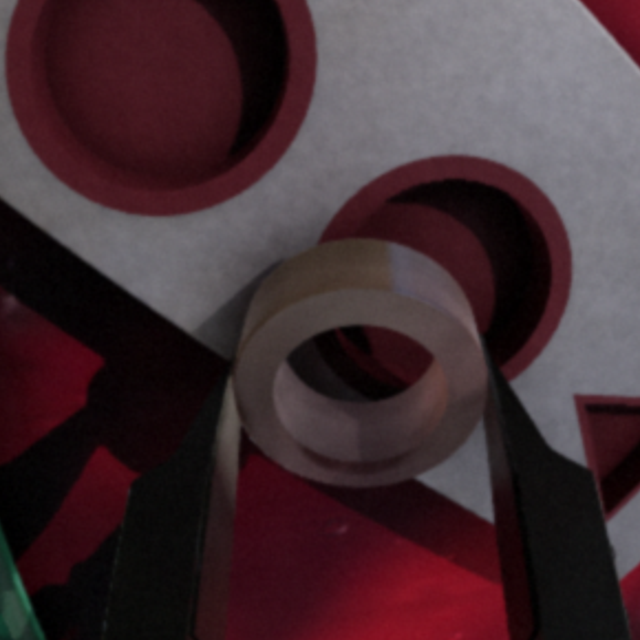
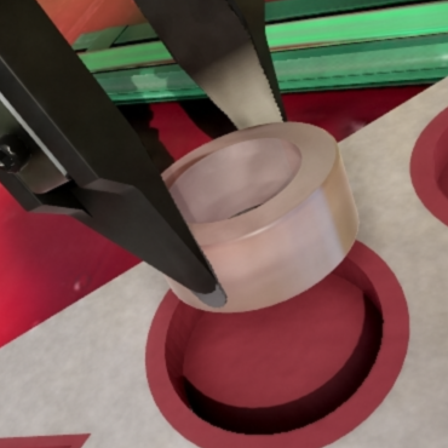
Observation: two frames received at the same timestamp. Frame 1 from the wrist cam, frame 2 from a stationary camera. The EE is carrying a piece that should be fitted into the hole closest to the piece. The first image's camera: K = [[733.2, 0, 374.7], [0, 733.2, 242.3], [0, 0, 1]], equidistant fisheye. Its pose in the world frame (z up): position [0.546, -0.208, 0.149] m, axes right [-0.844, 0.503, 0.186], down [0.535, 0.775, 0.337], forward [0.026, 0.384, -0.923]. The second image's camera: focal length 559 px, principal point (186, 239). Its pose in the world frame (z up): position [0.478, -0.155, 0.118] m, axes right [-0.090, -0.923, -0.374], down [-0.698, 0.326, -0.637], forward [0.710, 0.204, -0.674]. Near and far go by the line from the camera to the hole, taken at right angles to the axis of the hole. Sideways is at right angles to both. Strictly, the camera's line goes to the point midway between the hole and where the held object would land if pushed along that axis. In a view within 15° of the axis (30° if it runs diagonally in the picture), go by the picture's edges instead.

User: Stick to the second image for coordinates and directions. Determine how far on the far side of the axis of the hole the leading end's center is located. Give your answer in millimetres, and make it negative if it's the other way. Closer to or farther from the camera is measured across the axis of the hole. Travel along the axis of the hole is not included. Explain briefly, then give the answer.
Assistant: The second image: leading end at (258, 241), hole at (266, 326)
The first image: leading end at (359, 341), hole at (445, 291)
Let g be the gap along the axis, d the offset away from the second image's camera, and s the offset to the right in the second image
s ≈ 6.0 mm
In the second image it looks 16.5 mm out along the axis: 0.59 g + 0.81 d - 0.04 s = 16.5
In the first image it looks -17.8 mm across the axis (right is positive): -0.99 d - 0.12 s = -17.8
Solving: g = 4.7 mm, d = 17.3 mm
So: 17.3
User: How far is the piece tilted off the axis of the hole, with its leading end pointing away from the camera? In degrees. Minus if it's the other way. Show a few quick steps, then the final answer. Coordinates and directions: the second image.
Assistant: If it were straight, the piece would be seen about 44° from end-on
It's seen about 55° from end-on
Its tail end leans 55 - 44 = 11° away from the camera, so its leading end points toward the camera
So: -11
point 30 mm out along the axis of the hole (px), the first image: (498, 369)
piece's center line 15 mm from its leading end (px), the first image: (360, 392)
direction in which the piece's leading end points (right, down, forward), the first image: [-0.02, -0.44, 0.90]
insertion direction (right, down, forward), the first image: [-0.19, -0.34, 0.92]
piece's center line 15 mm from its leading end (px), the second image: (234, 184)
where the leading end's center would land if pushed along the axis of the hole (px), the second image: (264, 255)
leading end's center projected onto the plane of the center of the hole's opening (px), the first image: (355, 330)
